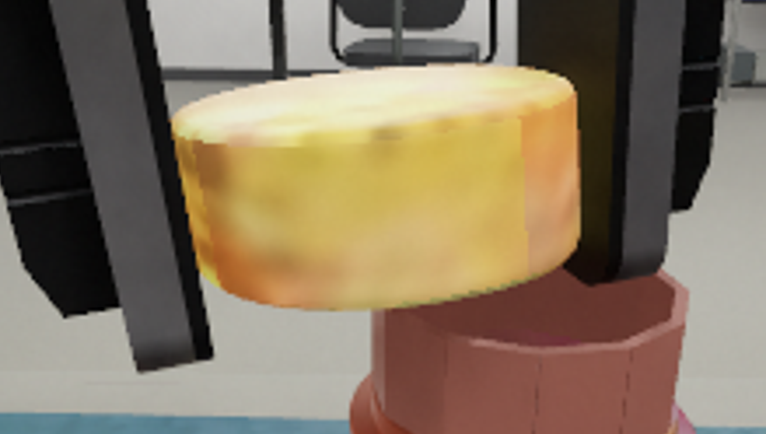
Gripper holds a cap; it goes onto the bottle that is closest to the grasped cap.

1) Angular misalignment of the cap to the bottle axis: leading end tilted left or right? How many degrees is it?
right, 4°
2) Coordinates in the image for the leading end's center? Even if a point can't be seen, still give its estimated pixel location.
(390, 249)
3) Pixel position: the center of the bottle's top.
(530, 282)
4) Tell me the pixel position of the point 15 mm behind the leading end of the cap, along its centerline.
(377, 103)
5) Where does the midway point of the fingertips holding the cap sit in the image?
(387, 236)
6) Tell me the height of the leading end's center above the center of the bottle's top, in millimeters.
4 mm
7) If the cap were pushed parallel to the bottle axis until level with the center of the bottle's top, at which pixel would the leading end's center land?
(390, 282)
